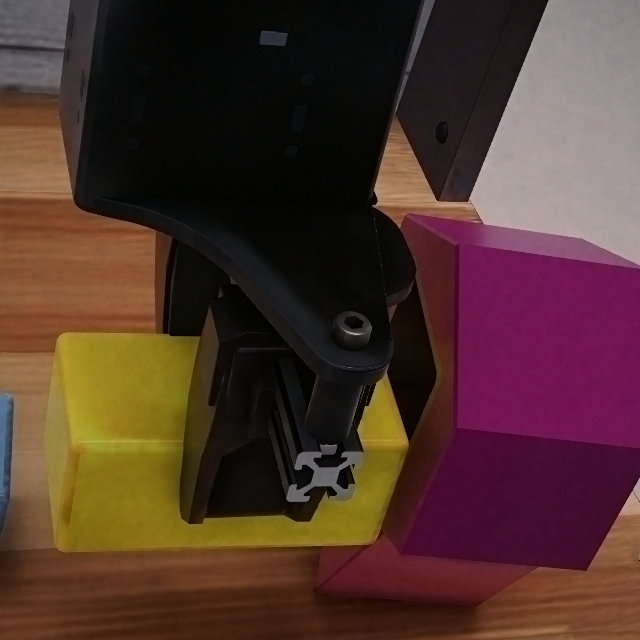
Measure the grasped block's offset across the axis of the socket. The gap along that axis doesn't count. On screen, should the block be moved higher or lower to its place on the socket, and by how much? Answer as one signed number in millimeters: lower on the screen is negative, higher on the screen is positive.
+12.3 mm
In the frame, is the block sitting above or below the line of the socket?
Below
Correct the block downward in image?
No
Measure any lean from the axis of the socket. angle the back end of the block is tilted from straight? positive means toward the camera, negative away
+2°
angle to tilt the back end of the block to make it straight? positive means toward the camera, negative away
-2°
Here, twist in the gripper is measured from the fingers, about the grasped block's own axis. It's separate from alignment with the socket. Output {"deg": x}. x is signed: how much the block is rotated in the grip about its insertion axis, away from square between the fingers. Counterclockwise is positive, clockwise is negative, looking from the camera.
{"deg": -2}
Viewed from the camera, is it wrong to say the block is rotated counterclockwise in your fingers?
Yes
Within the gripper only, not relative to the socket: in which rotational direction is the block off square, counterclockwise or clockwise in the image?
Clockwise
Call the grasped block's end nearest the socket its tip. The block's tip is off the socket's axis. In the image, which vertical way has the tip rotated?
Up
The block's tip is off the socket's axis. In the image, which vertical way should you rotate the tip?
Down
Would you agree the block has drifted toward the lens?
Yes
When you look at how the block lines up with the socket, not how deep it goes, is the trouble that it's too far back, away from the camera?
No
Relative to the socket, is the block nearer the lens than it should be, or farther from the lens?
Nearer
